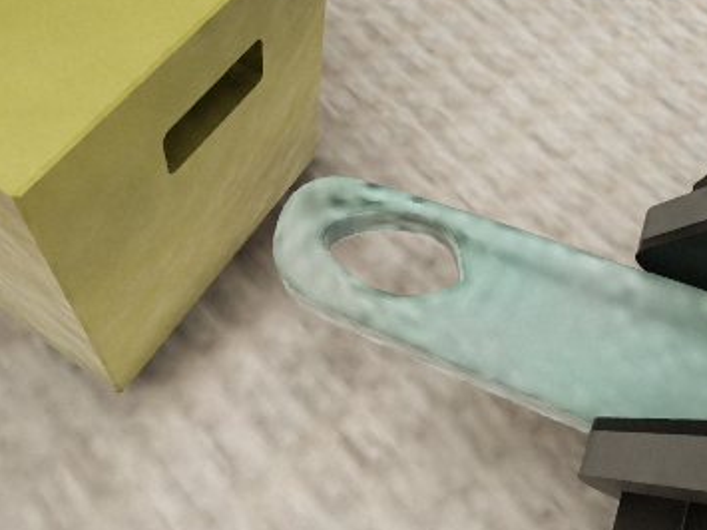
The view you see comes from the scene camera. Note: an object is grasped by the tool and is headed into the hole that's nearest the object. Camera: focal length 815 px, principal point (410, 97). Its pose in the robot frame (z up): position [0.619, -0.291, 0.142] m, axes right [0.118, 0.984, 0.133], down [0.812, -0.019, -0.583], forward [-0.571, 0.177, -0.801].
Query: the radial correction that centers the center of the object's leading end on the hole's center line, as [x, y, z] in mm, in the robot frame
[-2.9, 2.2, 13.3]
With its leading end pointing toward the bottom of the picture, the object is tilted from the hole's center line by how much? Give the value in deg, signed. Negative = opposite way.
11
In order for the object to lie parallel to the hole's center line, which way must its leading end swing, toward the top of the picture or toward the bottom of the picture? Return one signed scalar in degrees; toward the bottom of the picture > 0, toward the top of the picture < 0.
-11
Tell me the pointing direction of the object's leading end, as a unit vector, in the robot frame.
[-0.47, -0.88, -0.09]
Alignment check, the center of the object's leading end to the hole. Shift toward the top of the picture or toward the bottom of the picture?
Up
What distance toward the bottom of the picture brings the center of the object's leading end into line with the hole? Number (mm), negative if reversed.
-9
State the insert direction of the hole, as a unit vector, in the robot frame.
[-0.61, -0.79, 0.00]
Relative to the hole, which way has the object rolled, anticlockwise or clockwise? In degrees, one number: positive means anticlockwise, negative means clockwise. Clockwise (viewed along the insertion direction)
8
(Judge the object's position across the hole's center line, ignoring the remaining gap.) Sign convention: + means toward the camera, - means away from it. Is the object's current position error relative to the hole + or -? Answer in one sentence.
The error is -.
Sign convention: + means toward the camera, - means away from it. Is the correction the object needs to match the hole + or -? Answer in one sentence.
The correction is +.
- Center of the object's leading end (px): (283, 222)
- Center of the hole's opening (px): (216, 105)
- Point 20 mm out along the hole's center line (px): (339, 179)
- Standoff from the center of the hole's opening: 14 mm
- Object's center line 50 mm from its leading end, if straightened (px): (598, 418)
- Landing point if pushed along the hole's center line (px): (205, 174)
